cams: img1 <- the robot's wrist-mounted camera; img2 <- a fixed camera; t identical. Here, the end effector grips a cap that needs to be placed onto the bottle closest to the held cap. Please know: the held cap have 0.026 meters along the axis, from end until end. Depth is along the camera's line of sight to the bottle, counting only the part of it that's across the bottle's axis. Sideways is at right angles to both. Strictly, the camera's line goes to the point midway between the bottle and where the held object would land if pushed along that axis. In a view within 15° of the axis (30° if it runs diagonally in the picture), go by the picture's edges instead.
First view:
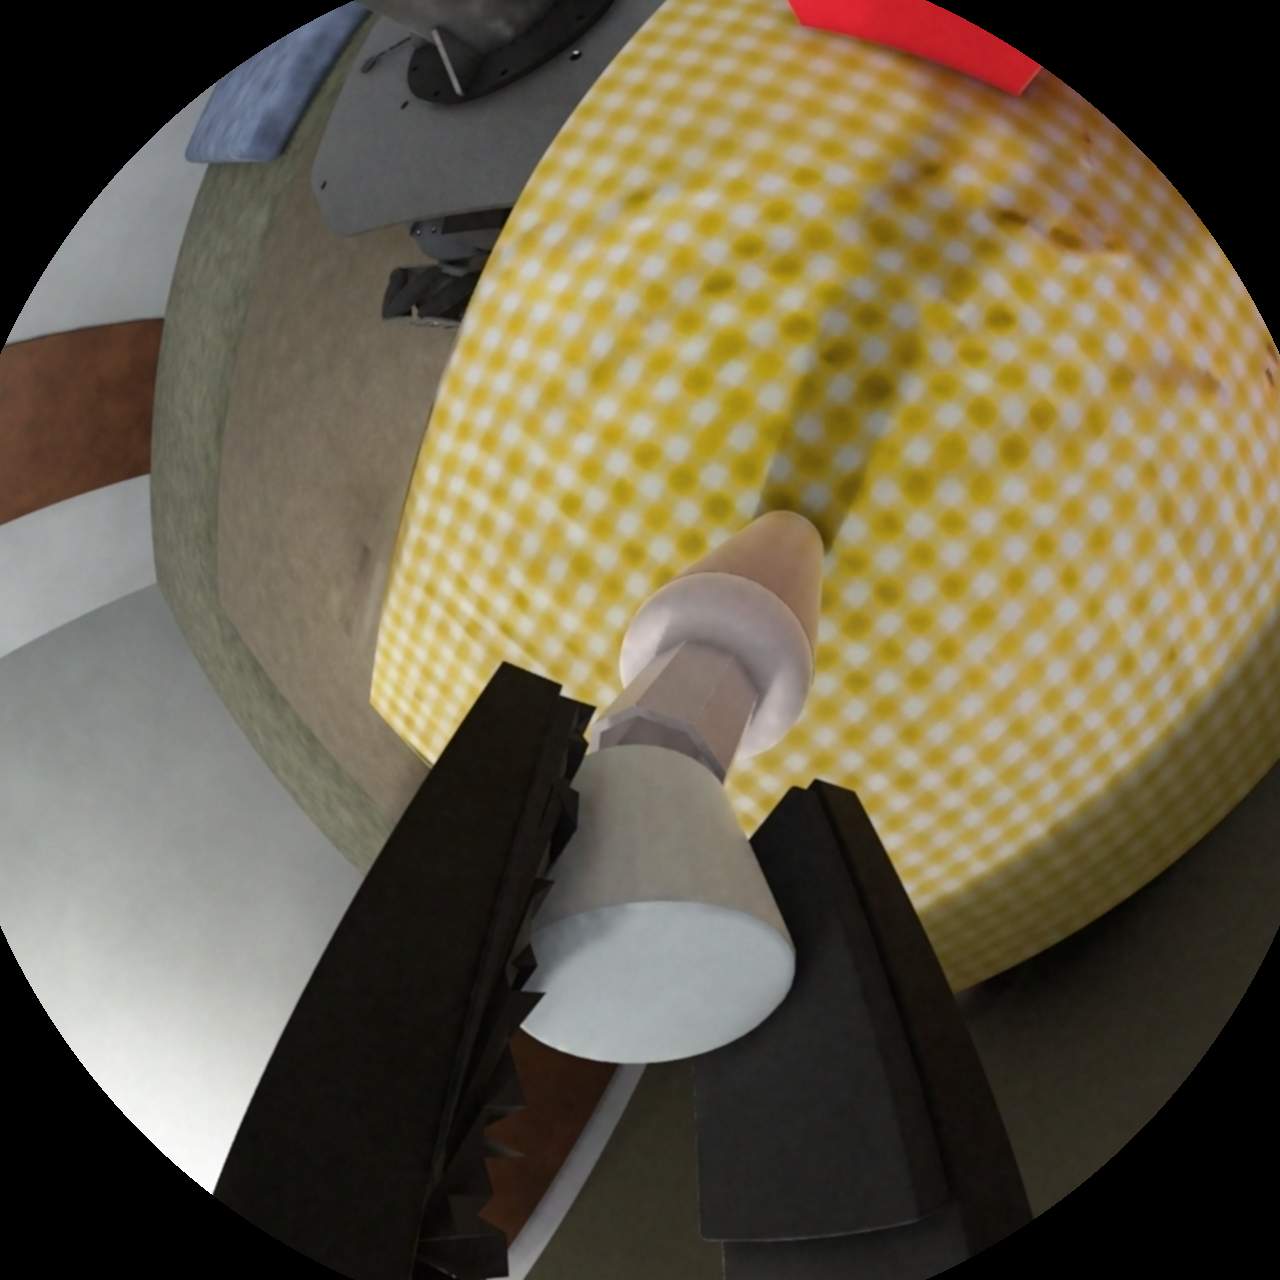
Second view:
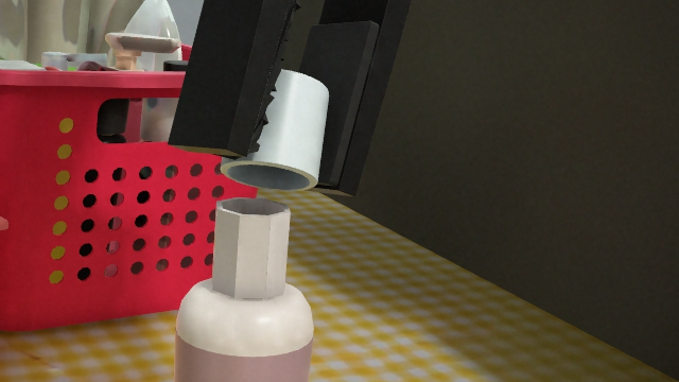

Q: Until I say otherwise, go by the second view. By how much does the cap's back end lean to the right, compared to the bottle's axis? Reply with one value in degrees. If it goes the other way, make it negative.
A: +4
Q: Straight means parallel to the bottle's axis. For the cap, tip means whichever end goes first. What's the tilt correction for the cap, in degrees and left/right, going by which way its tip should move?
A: 4° right
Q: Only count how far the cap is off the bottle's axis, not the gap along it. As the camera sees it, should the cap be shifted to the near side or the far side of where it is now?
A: the far side
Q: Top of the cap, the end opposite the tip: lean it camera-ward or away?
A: Camera-ward
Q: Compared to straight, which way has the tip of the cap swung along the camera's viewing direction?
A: Toward the camera
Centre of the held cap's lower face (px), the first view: (633,833)
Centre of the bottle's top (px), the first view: (651,772)
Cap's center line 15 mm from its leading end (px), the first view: (640,917)
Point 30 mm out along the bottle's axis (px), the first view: (535,949)
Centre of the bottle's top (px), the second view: (253,206)
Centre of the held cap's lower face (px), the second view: (268,177)
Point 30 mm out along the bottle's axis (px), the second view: (261,94)
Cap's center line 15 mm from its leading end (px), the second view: (276,123)
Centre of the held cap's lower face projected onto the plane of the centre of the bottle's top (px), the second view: (266,208)
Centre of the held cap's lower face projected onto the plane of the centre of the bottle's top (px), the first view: (656,793)
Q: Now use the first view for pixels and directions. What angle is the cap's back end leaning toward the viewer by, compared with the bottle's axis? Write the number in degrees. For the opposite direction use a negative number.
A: +21
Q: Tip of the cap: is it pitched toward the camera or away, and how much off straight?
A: Away, 21°
